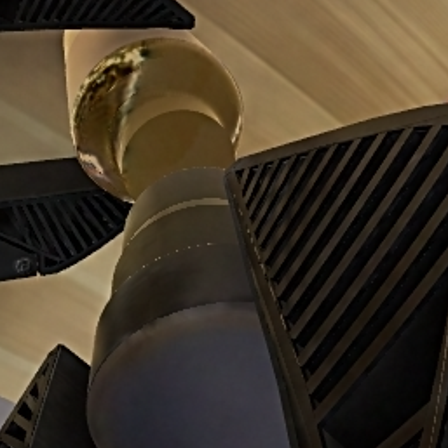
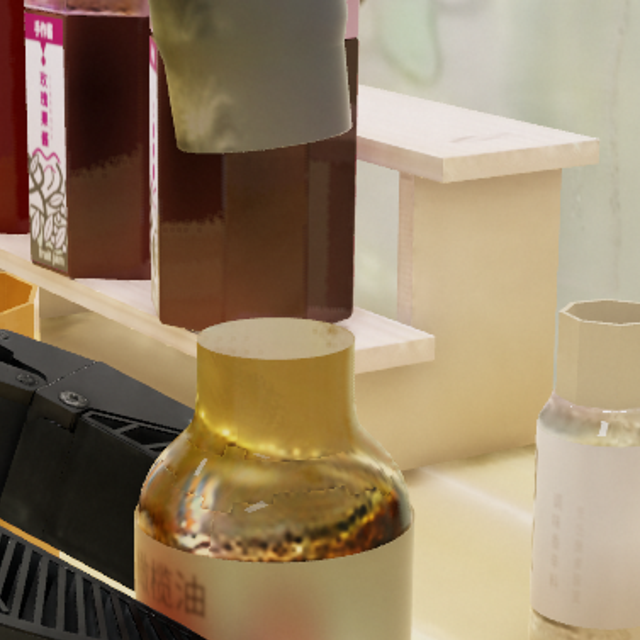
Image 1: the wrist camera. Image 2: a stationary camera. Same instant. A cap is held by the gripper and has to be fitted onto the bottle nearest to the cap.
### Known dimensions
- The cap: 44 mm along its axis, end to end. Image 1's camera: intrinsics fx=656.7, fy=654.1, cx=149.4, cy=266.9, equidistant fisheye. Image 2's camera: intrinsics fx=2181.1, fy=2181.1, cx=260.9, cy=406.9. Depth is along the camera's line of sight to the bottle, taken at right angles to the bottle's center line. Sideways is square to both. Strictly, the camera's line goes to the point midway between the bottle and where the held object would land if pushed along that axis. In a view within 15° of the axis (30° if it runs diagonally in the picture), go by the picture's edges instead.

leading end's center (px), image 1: (201, 236)
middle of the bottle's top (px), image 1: (179, 165)
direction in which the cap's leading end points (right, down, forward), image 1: [-0.01, -0.51, 0.86]
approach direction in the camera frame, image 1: [-0.14, -0.50, 0.85]
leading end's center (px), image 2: (264, 138)
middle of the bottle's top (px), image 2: (276, 337)
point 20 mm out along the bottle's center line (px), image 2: (277, 212)
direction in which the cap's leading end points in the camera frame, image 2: [0.12, 0.96, 0.25]
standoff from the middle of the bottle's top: 32 mm
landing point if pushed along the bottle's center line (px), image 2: (263, 338)
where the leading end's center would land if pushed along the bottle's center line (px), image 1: (171, 169)

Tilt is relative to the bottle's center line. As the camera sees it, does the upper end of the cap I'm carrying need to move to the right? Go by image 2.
Yes

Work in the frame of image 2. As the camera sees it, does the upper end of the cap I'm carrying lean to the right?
No

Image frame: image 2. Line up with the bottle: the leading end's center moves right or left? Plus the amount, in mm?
2 mm right

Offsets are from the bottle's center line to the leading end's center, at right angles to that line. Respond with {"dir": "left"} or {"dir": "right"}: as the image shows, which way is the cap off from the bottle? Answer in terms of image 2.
{"dir": "left"}

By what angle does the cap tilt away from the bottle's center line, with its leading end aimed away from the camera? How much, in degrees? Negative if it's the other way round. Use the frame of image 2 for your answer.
-2

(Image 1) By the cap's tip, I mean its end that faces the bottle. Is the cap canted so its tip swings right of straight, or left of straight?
Right

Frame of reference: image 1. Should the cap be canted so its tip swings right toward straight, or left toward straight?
Left
